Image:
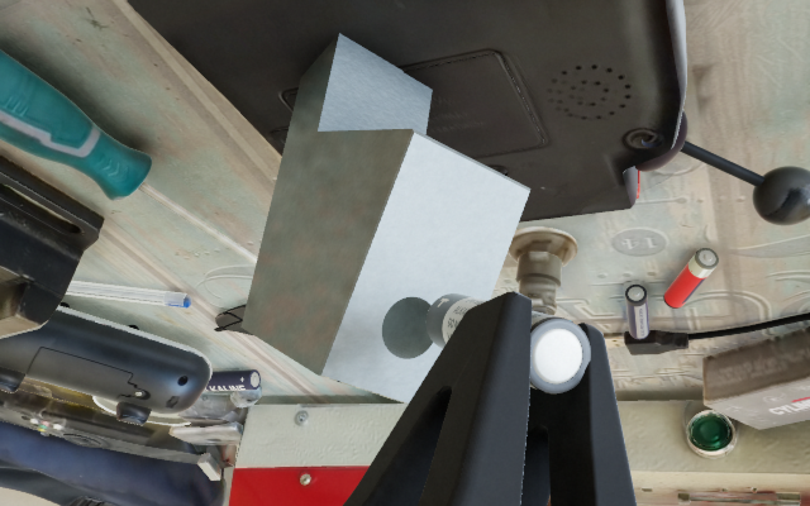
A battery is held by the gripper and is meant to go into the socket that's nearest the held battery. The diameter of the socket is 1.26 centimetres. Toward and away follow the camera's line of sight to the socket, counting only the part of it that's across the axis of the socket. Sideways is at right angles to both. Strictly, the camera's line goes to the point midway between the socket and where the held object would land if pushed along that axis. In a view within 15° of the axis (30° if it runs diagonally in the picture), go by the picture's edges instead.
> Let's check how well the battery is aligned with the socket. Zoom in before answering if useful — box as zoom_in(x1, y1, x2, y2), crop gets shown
zoom_in(310, 210, 480, 380)
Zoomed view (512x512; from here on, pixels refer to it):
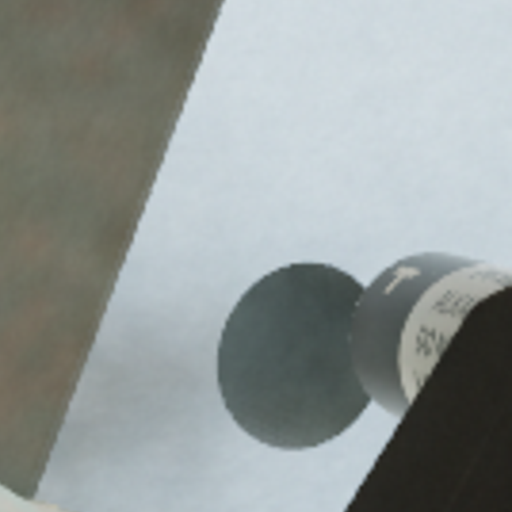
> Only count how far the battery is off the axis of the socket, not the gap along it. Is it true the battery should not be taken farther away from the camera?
No
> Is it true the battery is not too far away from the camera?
Yes
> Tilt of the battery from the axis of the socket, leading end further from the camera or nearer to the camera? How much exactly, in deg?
12.7 degrees further
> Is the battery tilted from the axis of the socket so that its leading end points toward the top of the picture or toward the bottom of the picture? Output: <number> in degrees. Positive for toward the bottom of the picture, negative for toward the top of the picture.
0.2
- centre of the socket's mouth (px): [302, 356]
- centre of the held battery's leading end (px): [421, 334]
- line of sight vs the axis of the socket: 30.4 degrees
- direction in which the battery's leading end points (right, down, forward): [-0.28, -0.03, 0.96]
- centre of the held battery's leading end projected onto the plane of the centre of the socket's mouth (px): [294, 289]
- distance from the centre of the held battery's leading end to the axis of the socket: 4.5 mm
